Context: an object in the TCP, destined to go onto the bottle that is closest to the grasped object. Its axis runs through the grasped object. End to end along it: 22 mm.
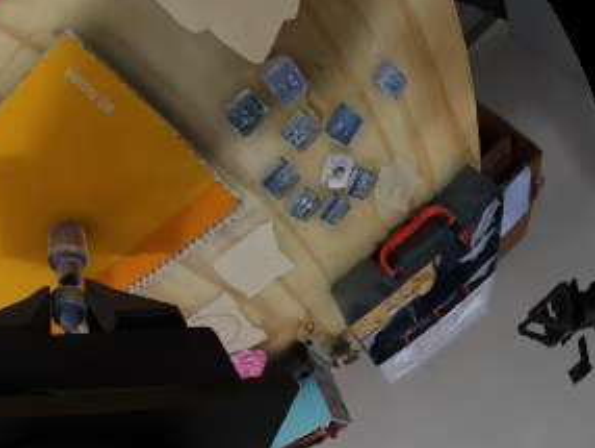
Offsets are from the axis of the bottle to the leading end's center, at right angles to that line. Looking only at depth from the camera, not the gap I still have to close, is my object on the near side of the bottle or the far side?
It's on the near side.

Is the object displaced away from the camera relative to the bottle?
No

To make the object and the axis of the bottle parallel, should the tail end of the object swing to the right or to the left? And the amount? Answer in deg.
0°
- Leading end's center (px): (67, 298)
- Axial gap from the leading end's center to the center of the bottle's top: 15.0 mm
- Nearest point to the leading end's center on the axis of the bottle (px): (72, 303)
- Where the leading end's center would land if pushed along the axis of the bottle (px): (64, 276)
